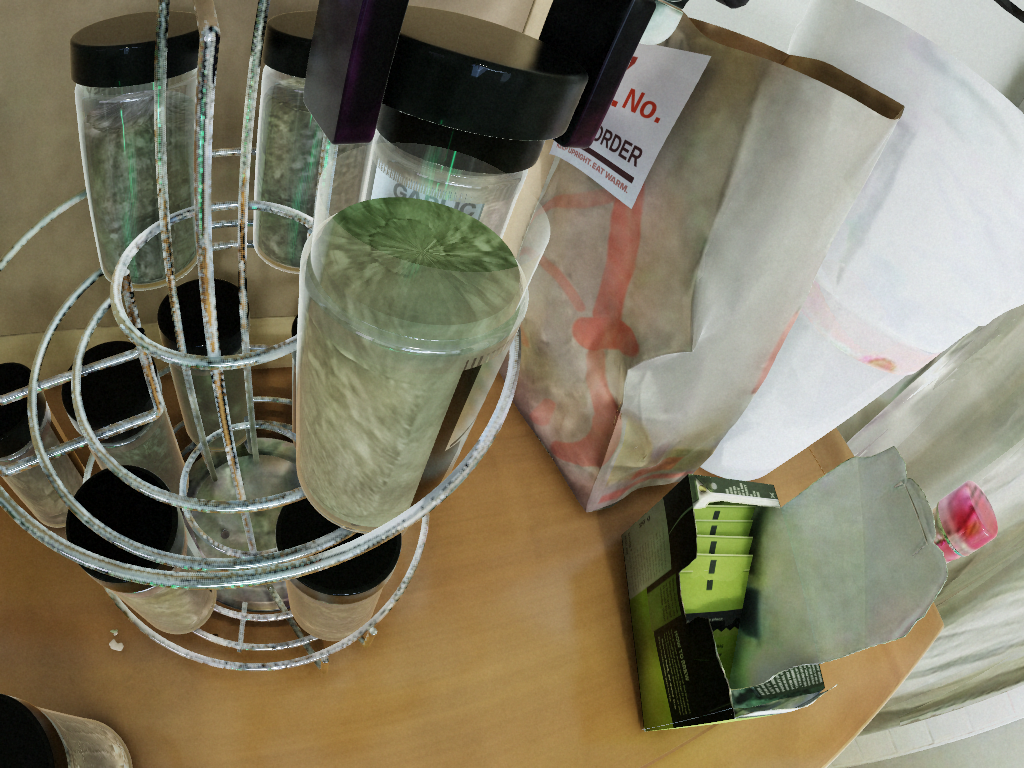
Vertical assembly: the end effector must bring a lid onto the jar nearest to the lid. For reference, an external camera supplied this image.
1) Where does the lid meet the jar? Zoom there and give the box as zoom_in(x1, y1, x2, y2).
zoom_in(170, 10, 690, 530)
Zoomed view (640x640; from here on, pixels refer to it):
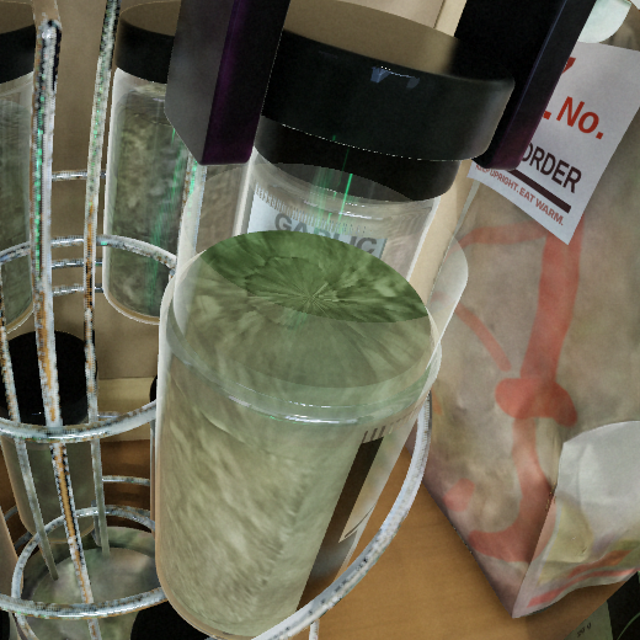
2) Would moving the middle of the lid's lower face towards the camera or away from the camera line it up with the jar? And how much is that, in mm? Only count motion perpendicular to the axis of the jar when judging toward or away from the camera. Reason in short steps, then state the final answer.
Bottom at (356,99), jar at (310,297)
Gap along the axis ≈ 22.3 mm
Pushed straight on, it lands at (321,212)
Its miss has a component of 84.2 px away from the camera
Scale that way ≈ 3.2 px/mm
Offset = 84.2 / 3.2 = 26.3 mm
Answer: towards, 26.3 mm
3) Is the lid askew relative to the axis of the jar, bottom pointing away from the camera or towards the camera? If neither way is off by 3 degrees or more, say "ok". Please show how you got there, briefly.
If it were straight, the lid would be seen about 72° from end-on
It's seen about 73° from end-on
Its rear end leans 73 - 72 = 1° away from the camera, so its bottom points towards the camera
Answer: ok
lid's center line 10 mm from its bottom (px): (374,43)
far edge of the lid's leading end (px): (367,69)
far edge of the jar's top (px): (326,236)
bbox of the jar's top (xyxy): [184, 230, 429, 387]
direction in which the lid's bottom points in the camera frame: [-0.33, 0.63, 0.70]
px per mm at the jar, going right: 6.8
